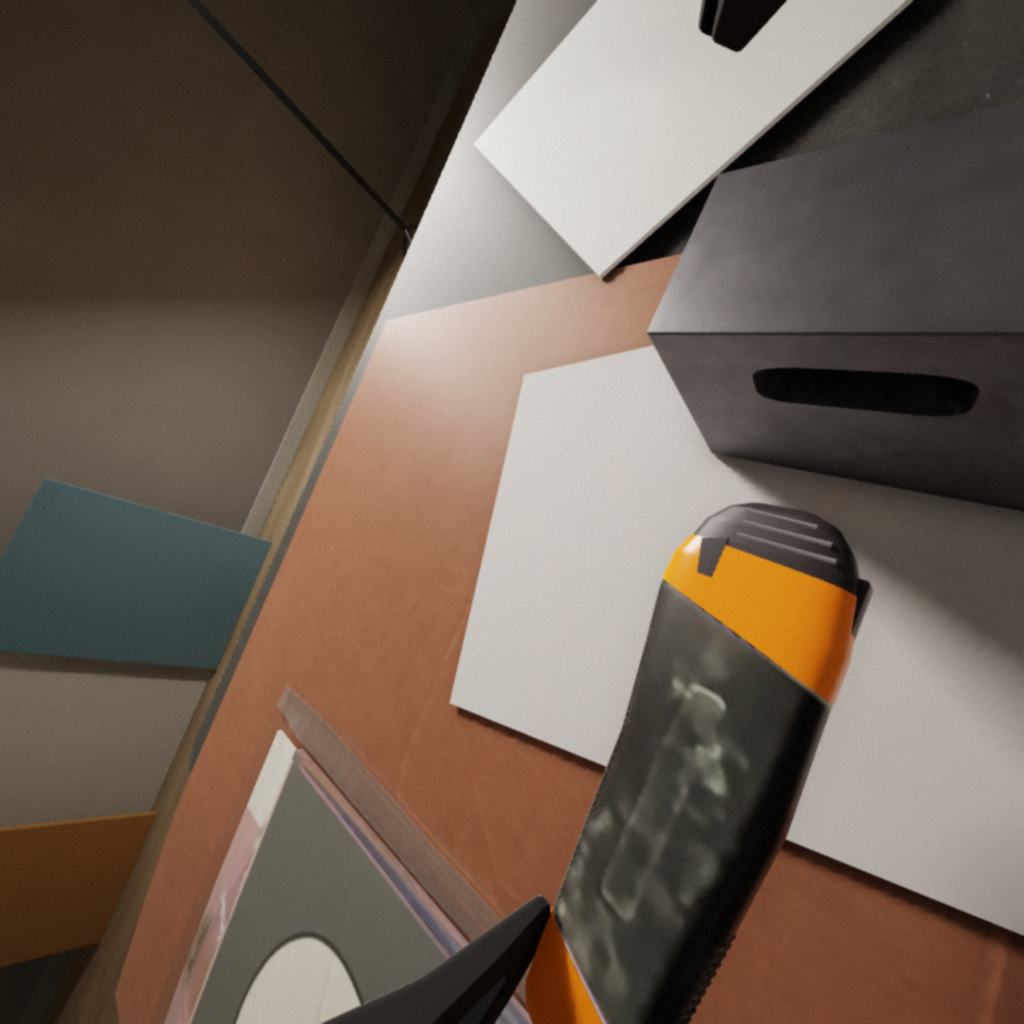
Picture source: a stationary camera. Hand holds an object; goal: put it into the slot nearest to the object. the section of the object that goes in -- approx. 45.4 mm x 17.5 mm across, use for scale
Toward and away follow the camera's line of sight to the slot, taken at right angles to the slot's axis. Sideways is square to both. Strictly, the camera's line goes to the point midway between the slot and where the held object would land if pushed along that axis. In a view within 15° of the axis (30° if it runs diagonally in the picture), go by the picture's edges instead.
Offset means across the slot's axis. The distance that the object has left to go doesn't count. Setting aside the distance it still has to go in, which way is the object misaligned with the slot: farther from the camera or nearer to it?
Farther
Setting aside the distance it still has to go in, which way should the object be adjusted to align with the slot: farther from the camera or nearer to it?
Nearer
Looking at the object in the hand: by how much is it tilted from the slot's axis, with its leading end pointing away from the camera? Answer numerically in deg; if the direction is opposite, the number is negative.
1
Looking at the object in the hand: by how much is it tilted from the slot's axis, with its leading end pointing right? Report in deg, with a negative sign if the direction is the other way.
-1
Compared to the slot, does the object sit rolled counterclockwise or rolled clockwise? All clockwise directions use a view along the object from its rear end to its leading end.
counterclockwise
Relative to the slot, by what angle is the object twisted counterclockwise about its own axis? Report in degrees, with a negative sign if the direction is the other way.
8
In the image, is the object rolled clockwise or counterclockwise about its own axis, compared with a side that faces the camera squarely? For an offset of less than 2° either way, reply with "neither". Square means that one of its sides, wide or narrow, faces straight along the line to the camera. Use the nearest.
counterclockwise
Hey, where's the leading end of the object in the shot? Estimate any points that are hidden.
(786, 514)
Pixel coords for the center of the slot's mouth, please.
(849, 390)
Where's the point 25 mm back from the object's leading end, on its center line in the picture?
(750, 601)
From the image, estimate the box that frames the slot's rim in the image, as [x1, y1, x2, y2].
[752, 367, 977, 416]
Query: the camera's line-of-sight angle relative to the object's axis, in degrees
73
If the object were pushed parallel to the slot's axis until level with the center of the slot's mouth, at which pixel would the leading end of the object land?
(835, 397)
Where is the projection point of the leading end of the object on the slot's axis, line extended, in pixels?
(798, 513)
